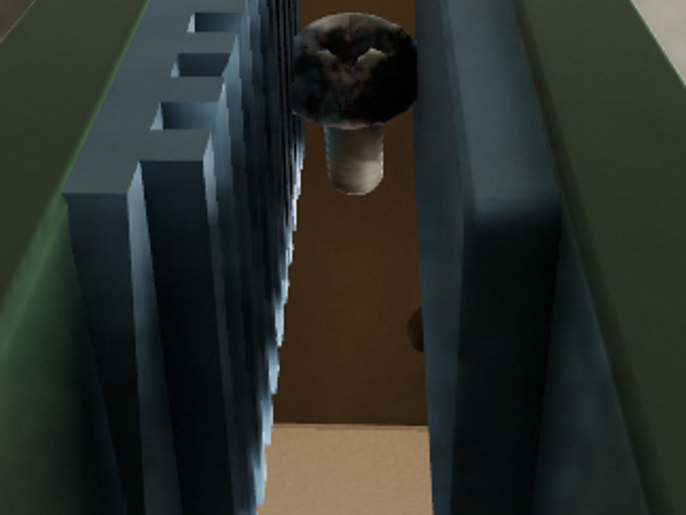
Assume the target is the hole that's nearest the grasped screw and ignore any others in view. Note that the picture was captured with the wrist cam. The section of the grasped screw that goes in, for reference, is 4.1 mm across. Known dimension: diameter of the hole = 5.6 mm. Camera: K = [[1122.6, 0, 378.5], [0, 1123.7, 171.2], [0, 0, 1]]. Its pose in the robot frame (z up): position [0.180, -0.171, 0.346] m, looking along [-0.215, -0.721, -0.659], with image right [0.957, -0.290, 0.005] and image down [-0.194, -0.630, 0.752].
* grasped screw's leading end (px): (355, 176)
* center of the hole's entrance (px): (435, 326)
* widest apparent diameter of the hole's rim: 62 px
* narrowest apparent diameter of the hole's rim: 51 px
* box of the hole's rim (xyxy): [406, 300, 465, 353]
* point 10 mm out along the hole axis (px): (406, 264)
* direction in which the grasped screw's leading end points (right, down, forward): [0.02, 0.66, 0.75]
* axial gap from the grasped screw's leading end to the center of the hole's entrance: 24 mm
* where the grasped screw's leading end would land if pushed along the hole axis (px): (436, 342)
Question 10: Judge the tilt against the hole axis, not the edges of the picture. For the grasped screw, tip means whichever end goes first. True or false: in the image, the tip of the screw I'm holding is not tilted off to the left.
False
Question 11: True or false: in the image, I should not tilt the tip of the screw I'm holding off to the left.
True
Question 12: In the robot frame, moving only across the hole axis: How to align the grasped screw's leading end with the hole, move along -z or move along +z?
-z
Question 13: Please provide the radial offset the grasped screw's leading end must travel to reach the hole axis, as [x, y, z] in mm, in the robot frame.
[0.0, 0.0, -1.6]
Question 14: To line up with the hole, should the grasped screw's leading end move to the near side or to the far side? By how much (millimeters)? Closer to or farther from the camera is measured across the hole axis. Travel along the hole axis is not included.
2 mm to the far side
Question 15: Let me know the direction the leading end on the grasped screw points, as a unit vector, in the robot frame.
[-0.27, -0.96, 0.00]
